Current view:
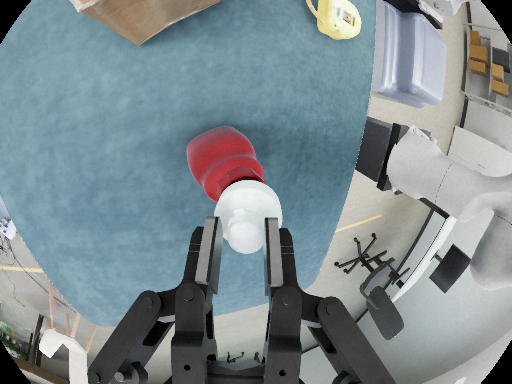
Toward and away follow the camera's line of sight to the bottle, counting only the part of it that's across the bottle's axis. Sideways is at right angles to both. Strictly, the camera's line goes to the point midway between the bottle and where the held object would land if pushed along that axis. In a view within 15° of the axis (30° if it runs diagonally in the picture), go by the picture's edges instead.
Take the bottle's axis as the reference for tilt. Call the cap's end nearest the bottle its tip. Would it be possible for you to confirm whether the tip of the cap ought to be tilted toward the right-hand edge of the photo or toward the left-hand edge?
It ought to be tilted toward the left-hand edge.
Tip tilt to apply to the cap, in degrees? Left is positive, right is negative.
+16°
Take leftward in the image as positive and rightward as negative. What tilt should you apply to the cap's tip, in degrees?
16°
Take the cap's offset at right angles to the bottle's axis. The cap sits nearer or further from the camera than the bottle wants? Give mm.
Further, 2 mm.
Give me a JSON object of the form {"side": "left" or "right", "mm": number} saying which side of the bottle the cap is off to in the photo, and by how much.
{"side": "left", "mm": 2}
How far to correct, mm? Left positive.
-2 mm
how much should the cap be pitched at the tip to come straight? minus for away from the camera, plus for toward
+17°
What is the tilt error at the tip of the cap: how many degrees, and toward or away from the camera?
17° away from the camera
